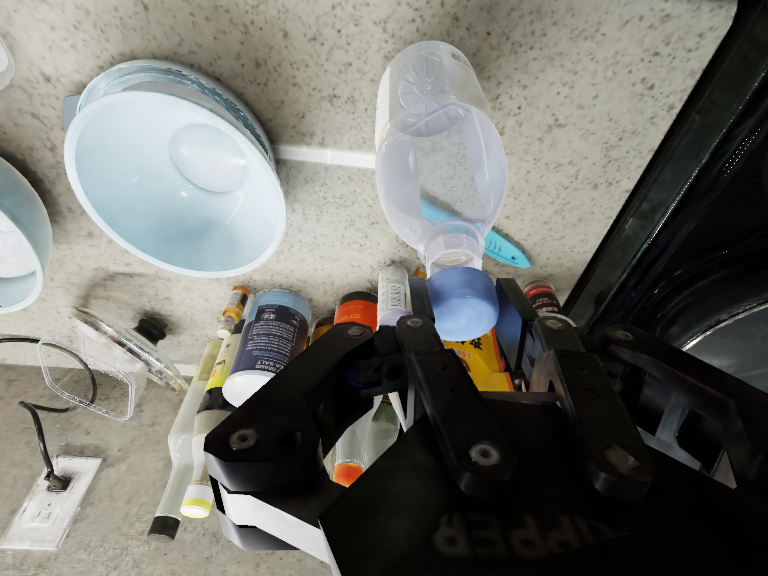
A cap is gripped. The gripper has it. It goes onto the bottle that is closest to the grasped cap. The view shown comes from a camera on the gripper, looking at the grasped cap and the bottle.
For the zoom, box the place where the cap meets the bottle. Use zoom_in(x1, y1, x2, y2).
zoom_in(360, 220, 500, 360)
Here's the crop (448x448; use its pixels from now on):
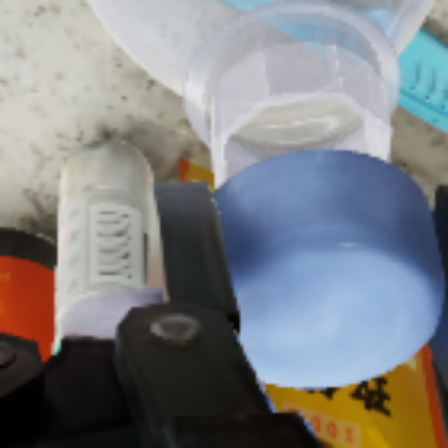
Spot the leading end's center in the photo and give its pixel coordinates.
(310, 234)
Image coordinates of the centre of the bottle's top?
(301, 160)
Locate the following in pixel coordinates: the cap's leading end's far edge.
(322, 309)
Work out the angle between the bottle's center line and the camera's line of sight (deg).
42.3°
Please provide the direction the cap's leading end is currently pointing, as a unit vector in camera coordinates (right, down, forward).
[0.01, -0.72, 0.70]
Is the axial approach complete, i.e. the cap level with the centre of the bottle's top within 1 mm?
No
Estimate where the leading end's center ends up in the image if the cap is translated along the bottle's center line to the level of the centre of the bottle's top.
(297, 150)
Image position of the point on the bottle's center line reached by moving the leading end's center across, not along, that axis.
(314, 243)
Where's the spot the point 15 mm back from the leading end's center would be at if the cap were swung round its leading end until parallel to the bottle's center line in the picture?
(323, 317)
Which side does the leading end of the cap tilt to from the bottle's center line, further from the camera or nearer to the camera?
Nearer
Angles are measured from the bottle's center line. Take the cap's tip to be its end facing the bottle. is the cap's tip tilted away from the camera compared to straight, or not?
no
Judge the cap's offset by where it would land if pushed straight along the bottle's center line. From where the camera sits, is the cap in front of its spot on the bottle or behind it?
in front
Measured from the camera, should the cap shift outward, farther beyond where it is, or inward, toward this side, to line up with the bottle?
Outward
